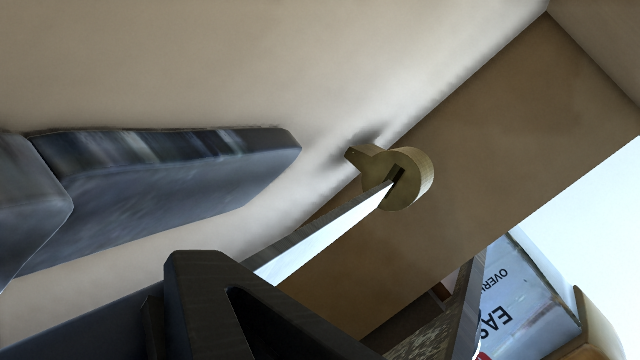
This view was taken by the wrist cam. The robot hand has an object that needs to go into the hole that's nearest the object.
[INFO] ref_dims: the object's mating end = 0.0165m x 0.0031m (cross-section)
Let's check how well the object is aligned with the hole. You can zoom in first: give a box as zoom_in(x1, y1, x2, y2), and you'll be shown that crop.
zoom_in(330, 110, 460, 240)
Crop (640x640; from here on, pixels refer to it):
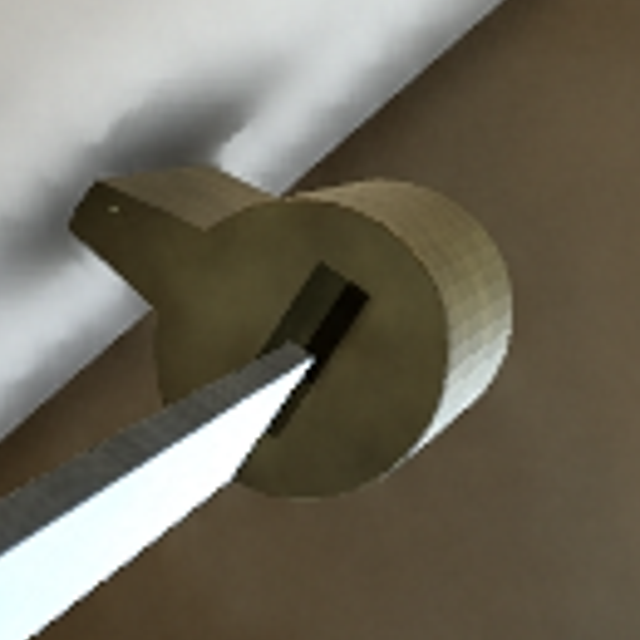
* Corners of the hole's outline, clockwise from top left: (319, 260), (371, 295), (276, 439), (225, 404)
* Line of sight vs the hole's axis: 13 deg
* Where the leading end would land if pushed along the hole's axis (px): (359, 354)
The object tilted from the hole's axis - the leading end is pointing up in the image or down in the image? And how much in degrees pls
Up, 1 deg
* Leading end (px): (259, 411)
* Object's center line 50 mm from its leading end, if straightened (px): (122, 489)
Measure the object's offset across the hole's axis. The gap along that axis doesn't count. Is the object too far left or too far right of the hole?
right
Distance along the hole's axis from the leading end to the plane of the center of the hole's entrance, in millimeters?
Unclear when looking along the axis: roughly 47 to 78 mm. A side view would settle it.
